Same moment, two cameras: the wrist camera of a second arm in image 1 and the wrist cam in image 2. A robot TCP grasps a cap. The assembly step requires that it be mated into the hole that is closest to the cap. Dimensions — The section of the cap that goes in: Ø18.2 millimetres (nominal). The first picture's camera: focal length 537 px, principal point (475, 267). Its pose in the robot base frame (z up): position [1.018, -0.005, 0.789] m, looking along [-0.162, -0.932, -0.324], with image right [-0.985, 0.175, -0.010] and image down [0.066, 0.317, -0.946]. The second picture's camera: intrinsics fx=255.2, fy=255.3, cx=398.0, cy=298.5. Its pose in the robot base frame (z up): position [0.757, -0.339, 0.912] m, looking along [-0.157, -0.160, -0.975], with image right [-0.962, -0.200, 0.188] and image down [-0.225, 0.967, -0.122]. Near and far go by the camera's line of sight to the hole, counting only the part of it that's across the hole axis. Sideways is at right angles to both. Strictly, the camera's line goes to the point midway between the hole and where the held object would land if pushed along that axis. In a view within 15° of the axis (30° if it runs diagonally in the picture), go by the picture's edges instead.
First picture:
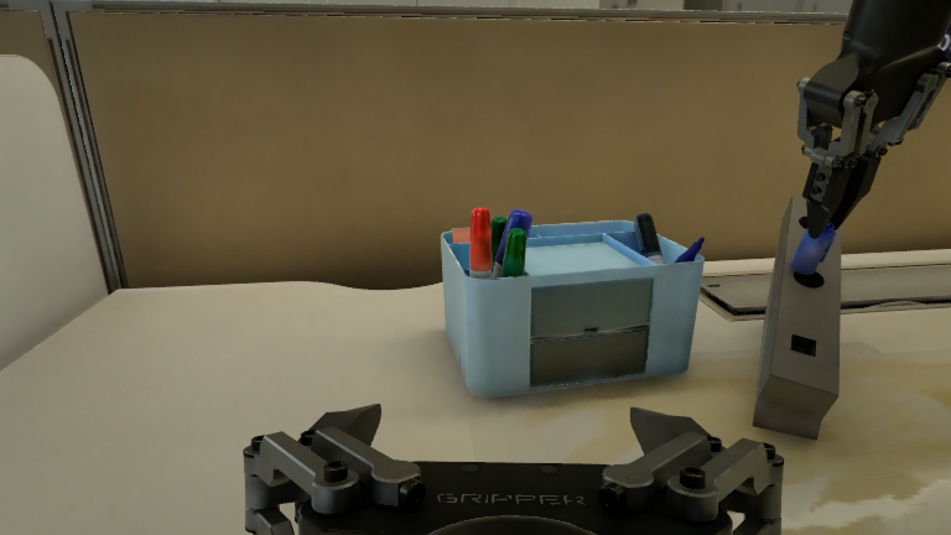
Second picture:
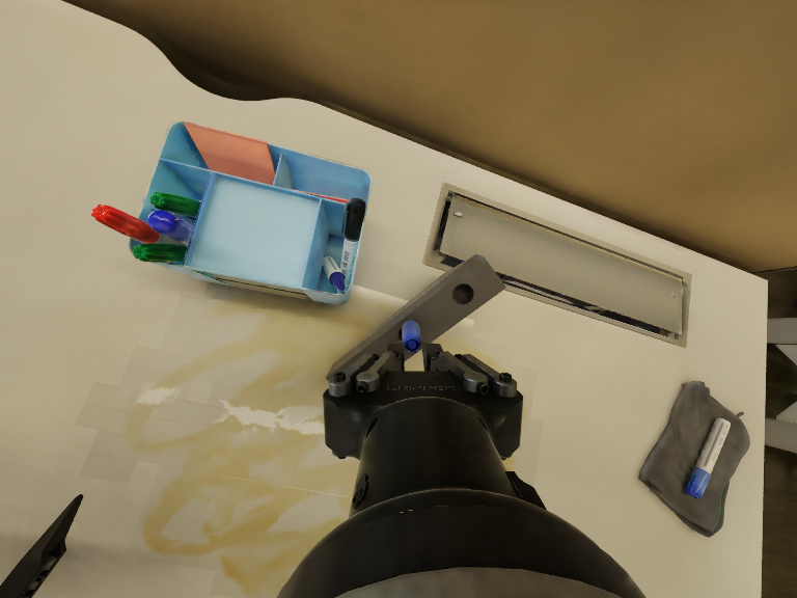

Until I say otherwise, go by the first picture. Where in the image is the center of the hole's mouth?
(808, 278)

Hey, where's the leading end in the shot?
(802, 267)

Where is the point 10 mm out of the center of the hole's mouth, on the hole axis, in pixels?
(813, 268)

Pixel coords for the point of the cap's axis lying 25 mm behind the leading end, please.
(814, 243)

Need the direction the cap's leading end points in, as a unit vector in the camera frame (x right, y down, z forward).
[0.05, 0.73, 0.68]

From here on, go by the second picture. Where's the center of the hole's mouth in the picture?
(408, 335)

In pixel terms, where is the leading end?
(410, 328)

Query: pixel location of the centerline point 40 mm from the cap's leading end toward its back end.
(412, 343)

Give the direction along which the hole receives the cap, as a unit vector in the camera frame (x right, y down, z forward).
[0.03, -0.25, 0.97]

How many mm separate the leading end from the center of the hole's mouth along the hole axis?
2.5 mm

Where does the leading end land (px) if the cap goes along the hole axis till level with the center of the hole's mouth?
(410, 327)

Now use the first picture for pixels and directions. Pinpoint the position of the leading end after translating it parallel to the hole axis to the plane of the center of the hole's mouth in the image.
(801, 269)

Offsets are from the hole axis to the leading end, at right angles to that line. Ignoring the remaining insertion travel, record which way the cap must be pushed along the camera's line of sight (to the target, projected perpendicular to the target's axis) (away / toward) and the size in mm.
Toward, 6.4 mm

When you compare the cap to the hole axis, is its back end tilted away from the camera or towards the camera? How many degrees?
away, 1°

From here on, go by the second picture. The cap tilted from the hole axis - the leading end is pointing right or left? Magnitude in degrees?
left, 1°
